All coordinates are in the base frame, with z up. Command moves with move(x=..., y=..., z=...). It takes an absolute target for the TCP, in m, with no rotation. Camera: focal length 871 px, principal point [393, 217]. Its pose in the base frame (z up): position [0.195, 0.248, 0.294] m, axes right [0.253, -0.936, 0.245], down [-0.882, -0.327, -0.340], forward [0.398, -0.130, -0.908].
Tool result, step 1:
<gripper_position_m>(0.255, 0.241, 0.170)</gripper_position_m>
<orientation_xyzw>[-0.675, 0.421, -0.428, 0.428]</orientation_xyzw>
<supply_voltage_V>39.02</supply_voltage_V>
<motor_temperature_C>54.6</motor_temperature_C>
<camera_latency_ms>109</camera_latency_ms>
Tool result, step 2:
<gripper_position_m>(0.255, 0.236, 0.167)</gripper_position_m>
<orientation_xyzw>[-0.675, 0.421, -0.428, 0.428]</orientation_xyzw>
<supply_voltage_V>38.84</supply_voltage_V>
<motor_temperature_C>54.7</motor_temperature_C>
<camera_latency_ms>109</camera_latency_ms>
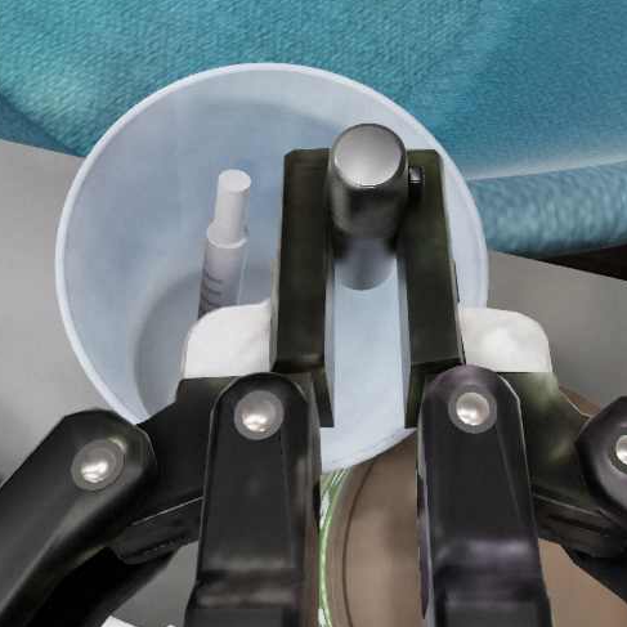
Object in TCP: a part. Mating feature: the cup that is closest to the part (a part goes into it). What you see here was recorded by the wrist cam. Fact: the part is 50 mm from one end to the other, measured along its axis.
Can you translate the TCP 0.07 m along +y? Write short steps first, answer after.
Now at (0.255, 0.236, 0.167)
Move by (0.000, 0.070, 0.000)
x: 0.255 + 0.000 = 0.255
y: 0.236 + 0.070 = 0.306
z: 0.167 + 0.000 = 0.167
Answer: move(x=0.255, y=0.306, z=0.167)

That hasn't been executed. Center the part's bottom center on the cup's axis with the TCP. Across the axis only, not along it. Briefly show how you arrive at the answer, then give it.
Now at (0.255, 0.236, 0.167)
Move by (0.005, 0.013, 0.000)
x: 0.255 + 0.005 = 0.260
y: 0.236 + 0.013 = 0.249
z: 0.167 + 0.000 = 0.167
Answer: move(x=0.260, y=0.249, z=0.167)
